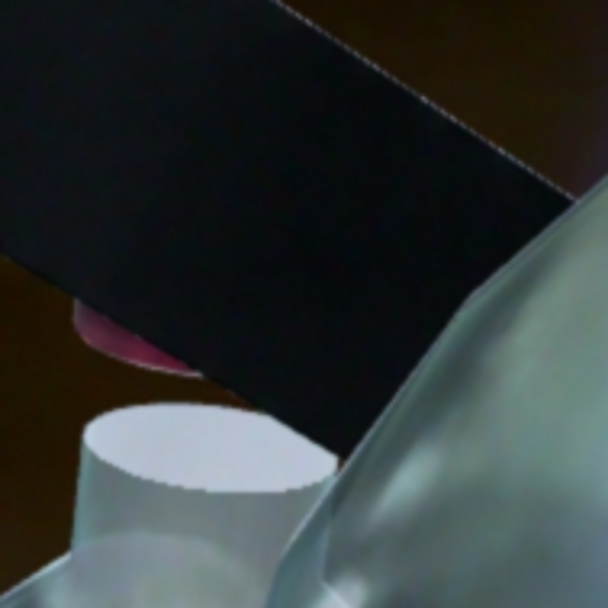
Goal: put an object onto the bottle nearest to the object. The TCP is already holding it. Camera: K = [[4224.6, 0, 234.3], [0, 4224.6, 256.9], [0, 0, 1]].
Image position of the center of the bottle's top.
(211, 446)
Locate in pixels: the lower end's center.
(217, 345)
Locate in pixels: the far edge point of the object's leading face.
(221, 312)
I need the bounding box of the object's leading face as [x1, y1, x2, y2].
[72, 309, 362, 384]
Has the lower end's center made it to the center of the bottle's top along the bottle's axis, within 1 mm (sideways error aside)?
no
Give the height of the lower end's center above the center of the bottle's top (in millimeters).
7.1 mm
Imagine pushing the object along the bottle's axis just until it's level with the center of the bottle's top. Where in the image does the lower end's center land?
(208, 422)
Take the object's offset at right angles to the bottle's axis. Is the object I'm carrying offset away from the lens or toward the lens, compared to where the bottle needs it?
It's offset away from the lens.
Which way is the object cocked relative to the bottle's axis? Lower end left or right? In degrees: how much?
right, 1°
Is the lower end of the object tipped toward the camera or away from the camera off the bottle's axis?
toward
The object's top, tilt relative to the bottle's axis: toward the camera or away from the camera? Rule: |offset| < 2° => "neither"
away
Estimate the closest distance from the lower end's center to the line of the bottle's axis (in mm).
6.3 mm
